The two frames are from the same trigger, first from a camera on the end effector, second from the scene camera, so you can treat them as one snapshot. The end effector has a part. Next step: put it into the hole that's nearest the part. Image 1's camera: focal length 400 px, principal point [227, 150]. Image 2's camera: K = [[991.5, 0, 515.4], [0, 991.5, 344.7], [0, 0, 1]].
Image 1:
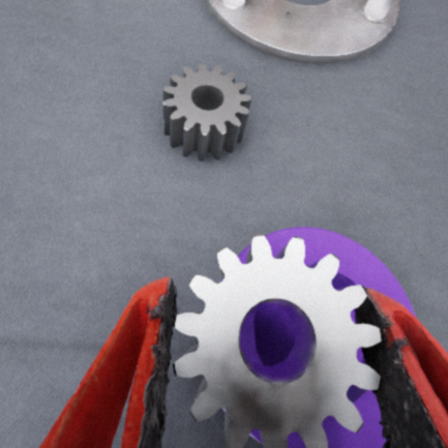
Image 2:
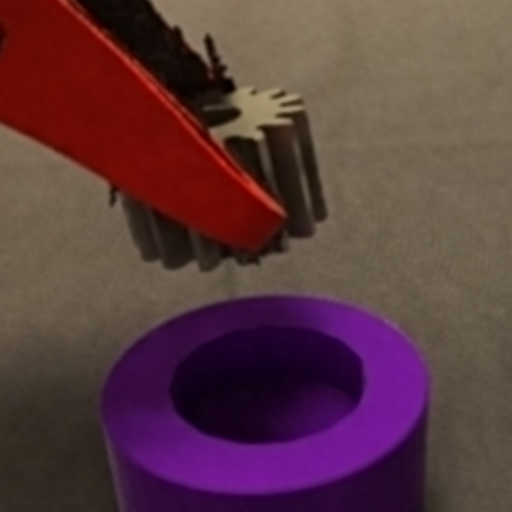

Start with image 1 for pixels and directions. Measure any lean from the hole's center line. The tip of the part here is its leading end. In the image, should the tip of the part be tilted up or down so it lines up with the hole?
down
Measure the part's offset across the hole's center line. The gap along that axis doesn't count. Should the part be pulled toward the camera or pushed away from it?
pushed
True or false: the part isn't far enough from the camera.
True
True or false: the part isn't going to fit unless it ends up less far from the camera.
False
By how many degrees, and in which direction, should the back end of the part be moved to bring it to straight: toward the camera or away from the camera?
9°, away from the camera
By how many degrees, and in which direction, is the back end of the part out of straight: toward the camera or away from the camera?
9°, toward the camera
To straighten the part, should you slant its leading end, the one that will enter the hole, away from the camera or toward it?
toward
